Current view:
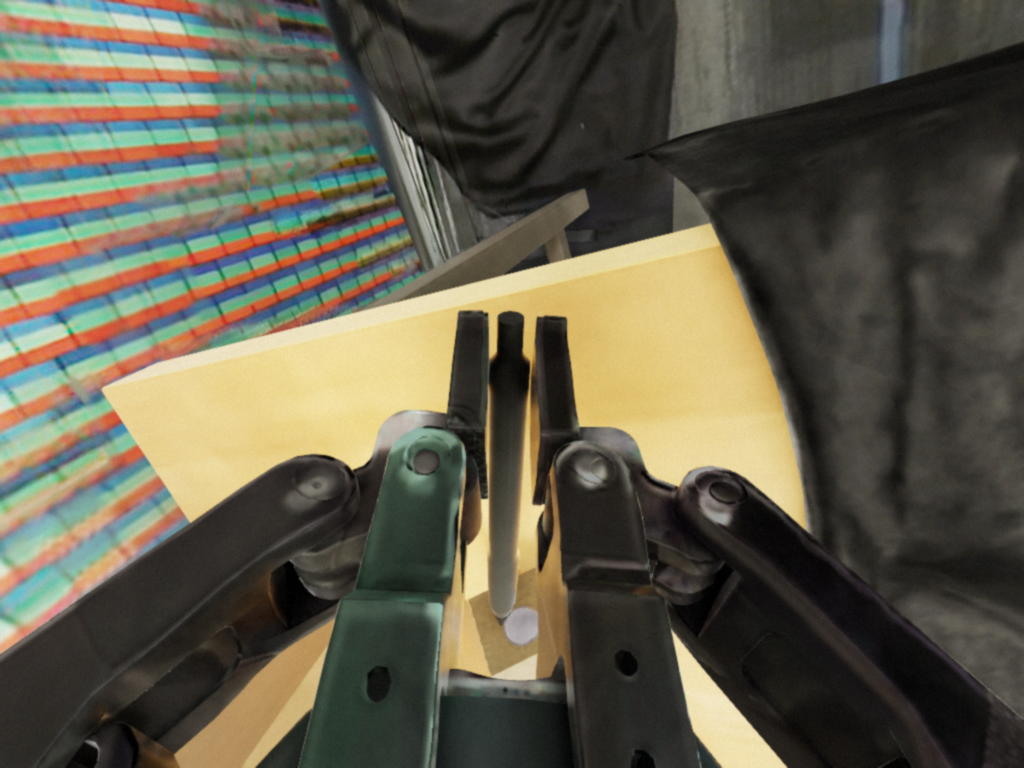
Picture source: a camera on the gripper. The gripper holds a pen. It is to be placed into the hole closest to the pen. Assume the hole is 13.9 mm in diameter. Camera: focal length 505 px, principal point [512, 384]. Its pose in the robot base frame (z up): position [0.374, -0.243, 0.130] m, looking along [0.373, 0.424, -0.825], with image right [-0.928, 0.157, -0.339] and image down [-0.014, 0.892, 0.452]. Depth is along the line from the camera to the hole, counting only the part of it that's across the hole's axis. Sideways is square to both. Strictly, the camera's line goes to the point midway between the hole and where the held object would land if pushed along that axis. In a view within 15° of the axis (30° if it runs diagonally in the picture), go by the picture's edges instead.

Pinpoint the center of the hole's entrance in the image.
[522, 625]
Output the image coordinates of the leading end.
[501, 623]
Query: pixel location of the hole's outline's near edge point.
[531, 640]
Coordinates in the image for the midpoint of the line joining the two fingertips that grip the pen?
[514, 353]
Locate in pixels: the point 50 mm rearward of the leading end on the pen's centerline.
[503, 550]
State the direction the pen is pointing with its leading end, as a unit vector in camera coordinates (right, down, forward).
[-0.03, 0.78, 0.62]
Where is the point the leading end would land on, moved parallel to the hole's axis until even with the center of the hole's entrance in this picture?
[503, 626]
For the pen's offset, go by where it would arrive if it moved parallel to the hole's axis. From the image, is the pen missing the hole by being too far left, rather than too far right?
Yes
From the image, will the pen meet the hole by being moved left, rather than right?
No
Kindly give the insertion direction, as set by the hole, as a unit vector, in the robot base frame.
[0.00, 0.95, -0.30]
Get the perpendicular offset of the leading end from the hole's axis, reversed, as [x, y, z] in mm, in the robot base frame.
[-7.5, -0.5, -1.8]
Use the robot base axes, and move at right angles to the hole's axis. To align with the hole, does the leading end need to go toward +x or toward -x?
-x
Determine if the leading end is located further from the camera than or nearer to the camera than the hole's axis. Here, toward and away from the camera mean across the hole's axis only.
Further
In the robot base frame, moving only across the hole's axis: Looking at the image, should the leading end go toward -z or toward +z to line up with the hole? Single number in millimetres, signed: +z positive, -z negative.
-1.8
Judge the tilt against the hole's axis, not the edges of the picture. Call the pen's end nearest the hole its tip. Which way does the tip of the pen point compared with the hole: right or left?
Left
